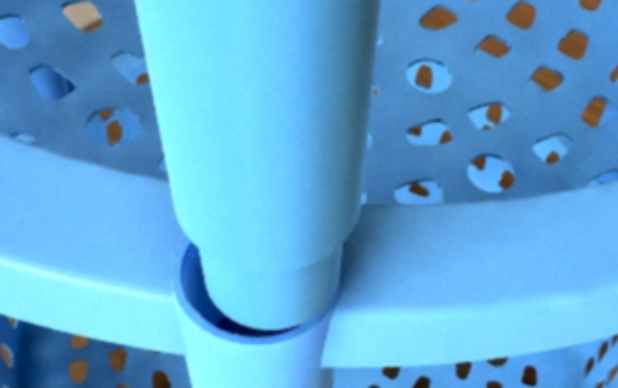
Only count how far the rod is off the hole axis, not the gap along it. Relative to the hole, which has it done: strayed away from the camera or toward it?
toward
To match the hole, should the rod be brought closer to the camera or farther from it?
Farther
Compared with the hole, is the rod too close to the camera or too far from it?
Too close
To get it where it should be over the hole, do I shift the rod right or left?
left
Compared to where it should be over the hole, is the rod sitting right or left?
right
